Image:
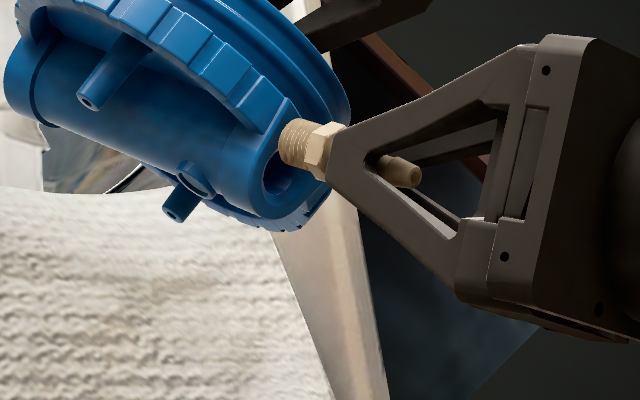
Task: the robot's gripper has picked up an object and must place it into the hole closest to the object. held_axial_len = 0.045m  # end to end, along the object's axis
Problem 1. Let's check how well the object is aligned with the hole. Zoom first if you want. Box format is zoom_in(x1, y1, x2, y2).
zoom_in(220, 30, 460, 270)
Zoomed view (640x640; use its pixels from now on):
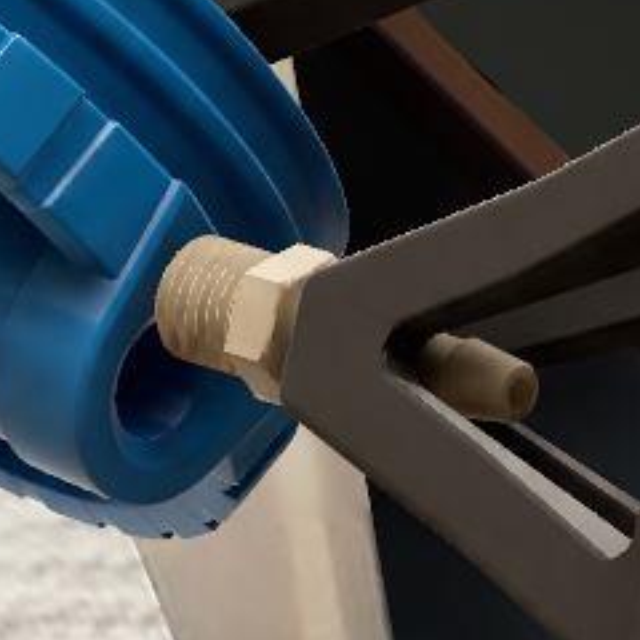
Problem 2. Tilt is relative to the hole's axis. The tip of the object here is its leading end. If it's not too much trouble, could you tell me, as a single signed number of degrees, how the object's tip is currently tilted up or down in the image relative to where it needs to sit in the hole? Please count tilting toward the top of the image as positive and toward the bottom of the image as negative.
-3.8°
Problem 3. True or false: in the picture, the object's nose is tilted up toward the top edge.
False
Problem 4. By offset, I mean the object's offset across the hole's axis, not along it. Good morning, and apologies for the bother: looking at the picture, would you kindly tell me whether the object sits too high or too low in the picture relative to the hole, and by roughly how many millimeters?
Too high, by 9.3 mm
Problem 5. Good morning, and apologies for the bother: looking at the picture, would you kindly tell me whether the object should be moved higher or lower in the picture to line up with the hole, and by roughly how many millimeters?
Lower, by 9.3 mm
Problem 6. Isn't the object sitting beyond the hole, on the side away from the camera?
No
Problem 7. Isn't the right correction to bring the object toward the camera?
No
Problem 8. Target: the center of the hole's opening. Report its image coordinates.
(174, 383)
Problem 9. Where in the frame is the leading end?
(195, 296)
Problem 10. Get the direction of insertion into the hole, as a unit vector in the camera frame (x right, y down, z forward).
[-0.72, -0.30, 0.63]
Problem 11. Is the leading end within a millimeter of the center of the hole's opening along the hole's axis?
no
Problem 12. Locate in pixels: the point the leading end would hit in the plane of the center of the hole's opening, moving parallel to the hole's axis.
(170, 286)
